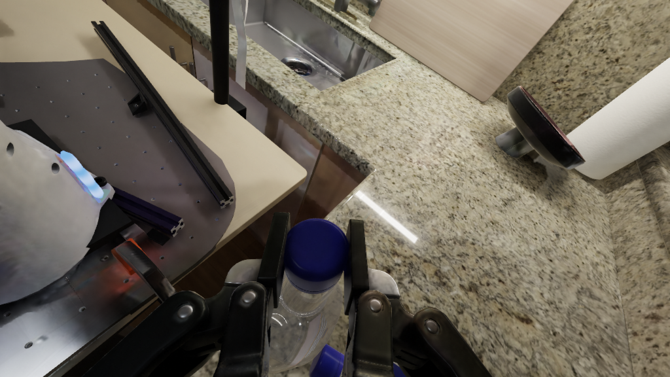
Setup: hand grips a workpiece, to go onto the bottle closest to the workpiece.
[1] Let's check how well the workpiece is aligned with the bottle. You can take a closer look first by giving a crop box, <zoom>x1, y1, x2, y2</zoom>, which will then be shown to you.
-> <zoom>240, 220, 350, 330</zoom>
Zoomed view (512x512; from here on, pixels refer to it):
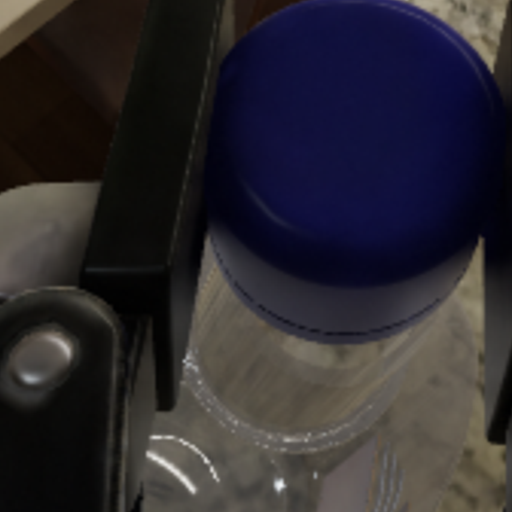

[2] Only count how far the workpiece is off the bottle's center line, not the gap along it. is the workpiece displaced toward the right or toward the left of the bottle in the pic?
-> toward the left

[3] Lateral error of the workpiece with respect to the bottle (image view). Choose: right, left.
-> Left

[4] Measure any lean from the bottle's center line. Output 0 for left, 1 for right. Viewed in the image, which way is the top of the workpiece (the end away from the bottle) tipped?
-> 0

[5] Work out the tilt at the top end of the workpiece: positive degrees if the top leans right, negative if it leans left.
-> -10°

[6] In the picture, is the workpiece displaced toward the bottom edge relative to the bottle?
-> No

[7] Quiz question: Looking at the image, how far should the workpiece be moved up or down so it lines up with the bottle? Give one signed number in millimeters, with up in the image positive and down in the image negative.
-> -4.2 mm
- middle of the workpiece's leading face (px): [345, 204]
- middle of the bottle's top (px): [337, 267]
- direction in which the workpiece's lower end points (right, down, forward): [-0.12, 0.61, 0.78]
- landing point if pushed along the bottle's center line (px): [328, 229]
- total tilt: 10°
